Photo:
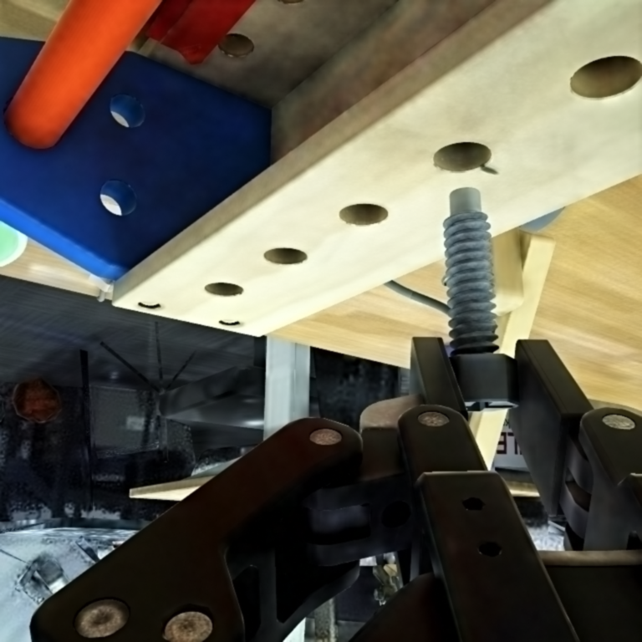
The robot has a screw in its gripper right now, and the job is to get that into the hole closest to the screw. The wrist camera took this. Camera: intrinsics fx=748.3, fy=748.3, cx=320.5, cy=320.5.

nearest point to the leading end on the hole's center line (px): (464, 203)
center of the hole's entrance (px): (462, 158)
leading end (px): (464, 192)
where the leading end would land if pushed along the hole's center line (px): (461, 145)
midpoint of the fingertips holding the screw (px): (475, 379)
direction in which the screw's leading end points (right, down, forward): [-0.01, -0.97, 0.25]
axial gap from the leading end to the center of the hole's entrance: 12.8 mm
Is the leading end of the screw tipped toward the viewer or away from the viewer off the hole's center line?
toward
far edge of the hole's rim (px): (463, 172)
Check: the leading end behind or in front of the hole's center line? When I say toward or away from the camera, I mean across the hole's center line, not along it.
in front
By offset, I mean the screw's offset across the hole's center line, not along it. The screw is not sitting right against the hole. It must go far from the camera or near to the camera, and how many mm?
Far from the camera, by 5.9 mm.
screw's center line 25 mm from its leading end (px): (470, 293)
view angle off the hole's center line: 60.0 deg
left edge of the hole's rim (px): (433, 160)
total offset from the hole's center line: 5.9 mm
